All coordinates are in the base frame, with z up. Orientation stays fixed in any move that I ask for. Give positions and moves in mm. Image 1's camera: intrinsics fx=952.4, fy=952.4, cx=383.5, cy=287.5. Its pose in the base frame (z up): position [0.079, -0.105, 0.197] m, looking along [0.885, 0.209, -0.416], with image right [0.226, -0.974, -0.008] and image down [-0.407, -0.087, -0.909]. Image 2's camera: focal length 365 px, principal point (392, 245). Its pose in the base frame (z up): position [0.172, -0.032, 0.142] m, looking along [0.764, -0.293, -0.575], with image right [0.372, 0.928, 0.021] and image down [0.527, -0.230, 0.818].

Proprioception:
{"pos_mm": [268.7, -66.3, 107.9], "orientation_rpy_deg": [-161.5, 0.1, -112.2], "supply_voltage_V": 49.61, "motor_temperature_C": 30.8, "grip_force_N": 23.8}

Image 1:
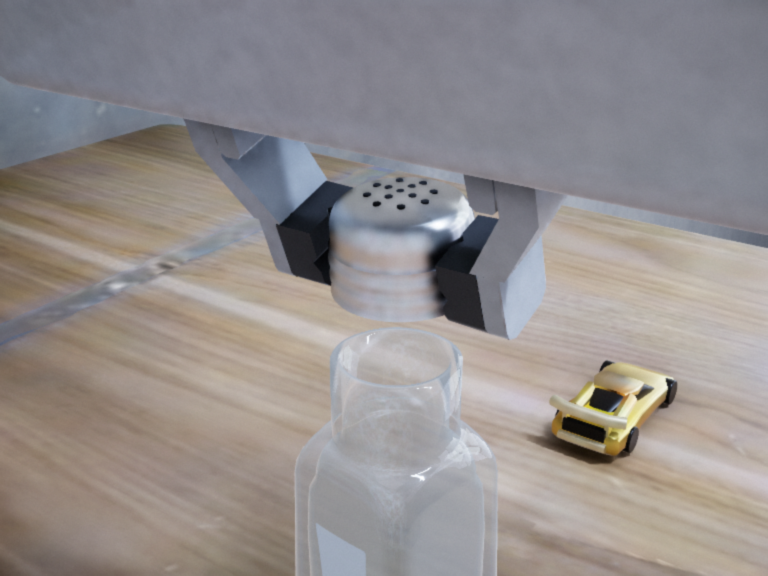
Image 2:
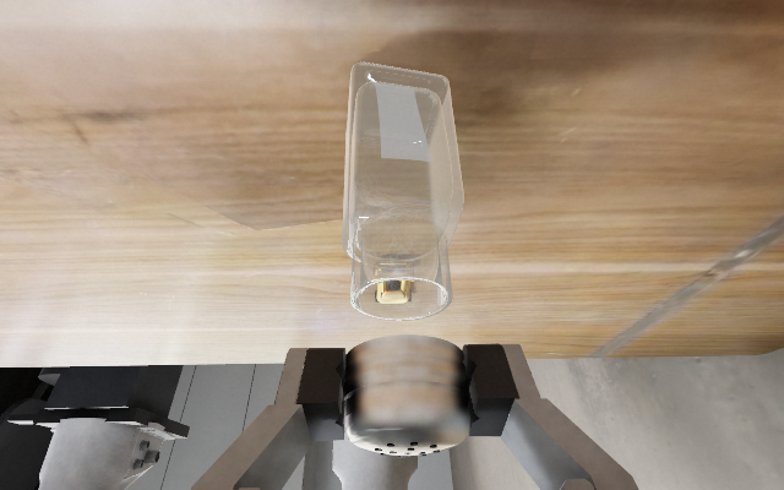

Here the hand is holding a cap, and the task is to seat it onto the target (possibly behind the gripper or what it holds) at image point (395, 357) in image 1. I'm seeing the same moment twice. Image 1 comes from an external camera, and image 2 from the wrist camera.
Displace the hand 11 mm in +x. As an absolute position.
[279.7, -66.3, 107.9]

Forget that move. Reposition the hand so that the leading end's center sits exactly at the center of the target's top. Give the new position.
[265.0, -65.1, 91.3]
